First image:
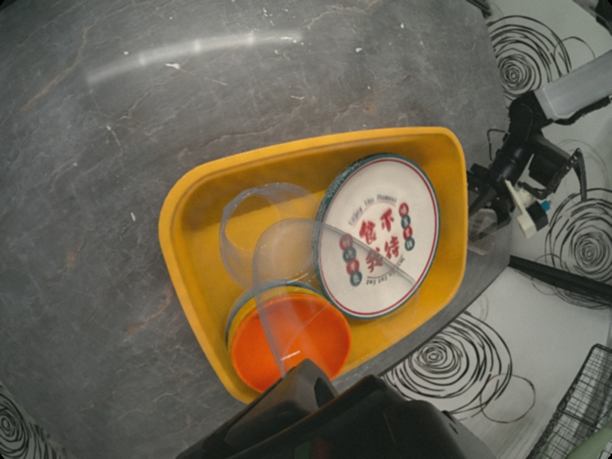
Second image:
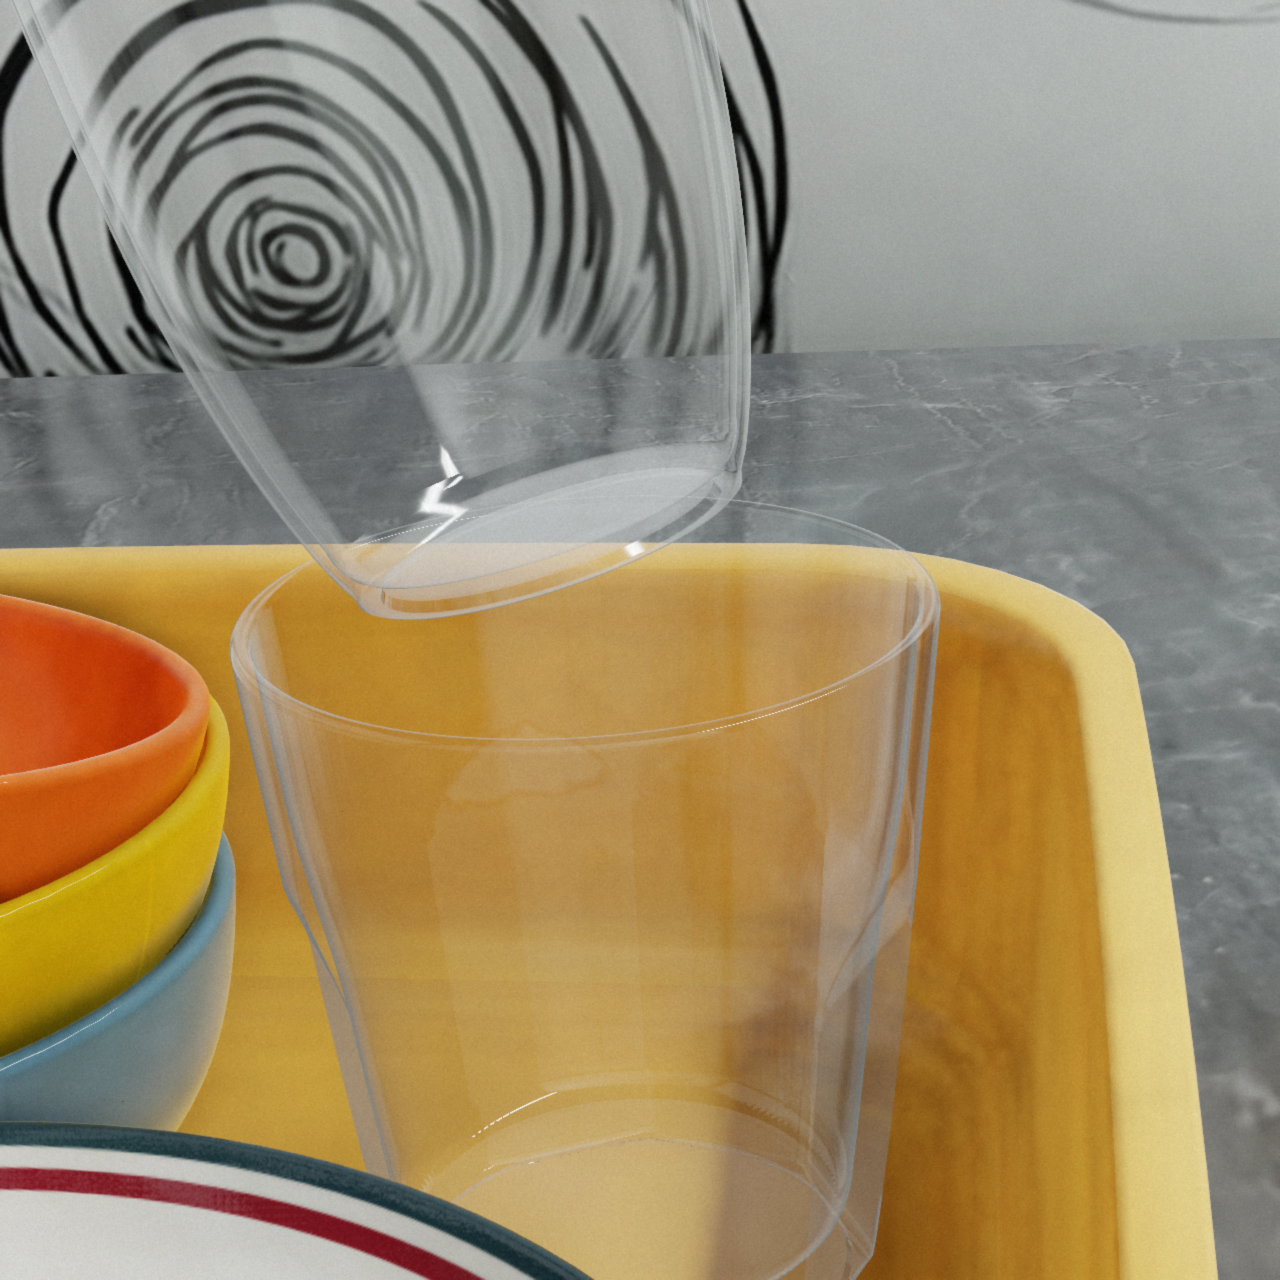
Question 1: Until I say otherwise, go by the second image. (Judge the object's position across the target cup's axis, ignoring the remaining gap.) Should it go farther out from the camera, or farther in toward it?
Farther out from the camera, 1.4 mm.
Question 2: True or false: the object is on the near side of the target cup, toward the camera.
True
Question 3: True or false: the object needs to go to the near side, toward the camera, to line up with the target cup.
False
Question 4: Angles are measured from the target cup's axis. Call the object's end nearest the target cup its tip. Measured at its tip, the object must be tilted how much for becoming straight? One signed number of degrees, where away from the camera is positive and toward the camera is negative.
+5°
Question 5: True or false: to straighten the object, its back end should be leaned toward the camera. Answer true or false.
true
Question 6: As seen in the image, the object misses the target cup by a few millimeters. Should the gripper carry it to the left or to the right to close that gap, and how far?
To the right, 3.4 mm
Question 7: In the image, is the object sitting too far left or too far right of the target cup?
Left
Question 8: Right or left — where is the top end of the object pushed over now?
It is pushed over to the left.
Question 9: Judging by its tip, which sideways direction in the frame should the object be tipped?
Left
